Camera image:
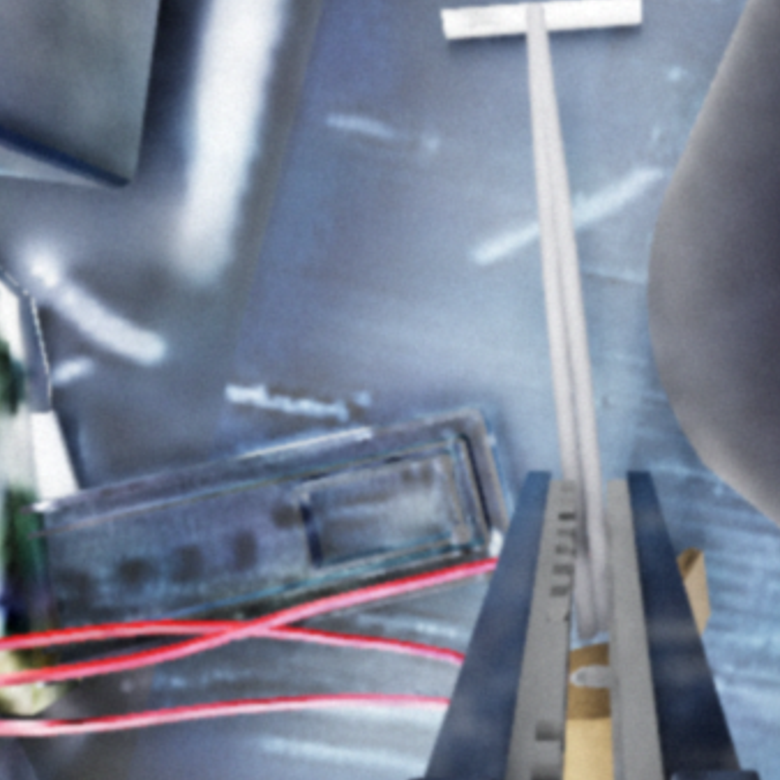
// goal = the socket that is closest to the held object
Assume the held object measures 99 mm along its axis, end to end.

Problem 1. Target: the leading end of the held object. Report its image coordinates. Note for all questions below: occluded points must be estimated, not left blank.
(597, 635)
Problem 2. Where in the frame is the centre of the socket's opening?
(602, 676)
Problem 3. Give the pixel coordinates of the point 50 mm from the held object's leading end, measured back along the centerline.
(565, 306)
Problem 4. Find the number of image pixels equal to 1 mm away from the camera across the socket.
3.5
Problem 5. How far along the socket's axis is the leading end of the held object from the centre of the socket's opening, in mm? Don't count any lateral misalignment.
2.3 mm
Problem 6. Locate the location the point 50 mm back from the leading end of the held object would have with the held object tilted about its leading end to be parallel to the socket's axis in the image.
(560, 306)
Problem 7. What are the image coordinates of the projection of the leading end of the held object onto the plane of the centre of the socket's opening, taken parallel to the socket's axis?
(599, 651)
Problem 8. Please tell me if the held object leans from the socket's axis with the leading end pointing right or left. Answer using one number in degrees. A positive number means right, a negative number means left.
-0.7
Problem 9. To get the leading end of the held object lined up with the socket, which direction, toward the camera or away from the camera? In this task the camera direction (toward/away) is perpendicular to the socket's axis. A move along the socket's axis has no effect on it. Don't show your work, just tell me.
Toward
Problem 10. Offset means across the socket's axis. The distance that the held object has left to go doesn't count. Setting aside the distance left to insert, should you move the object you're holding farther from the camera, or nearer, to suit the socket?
Nearer
